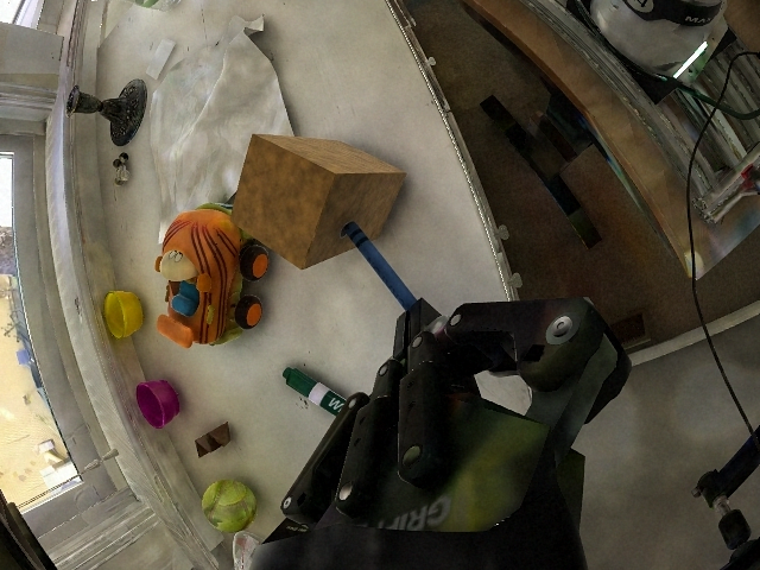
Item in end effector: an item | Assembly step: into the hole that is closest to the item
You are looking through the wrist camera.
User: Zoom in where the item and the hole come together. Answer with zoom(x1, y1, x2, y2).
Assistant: zoom(300, 170, 420, 290)
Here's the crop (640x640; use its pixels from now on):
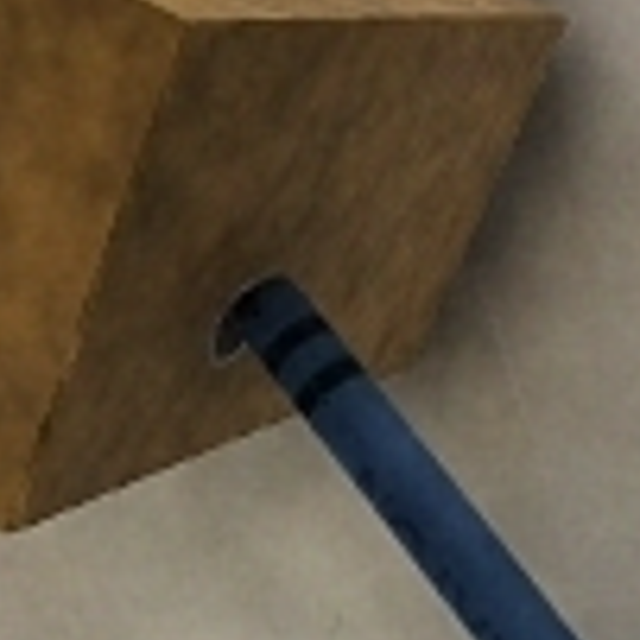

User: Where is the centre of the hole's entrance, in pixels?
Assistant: [239, 322]

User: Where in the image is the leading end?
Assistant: [259, 297]

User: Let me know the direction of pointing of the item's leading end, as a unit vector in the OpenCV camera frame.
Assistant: [-0.59, -0.77, 0.25]

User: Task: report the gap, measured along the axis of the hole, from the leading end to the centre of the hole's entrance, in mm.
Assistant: 2 mm

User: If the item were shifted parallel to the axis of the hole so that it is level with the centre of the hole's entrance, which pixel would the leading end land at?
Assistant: [246, 289]

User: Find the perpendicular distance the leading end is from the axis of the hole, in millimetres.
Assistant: 4 mm
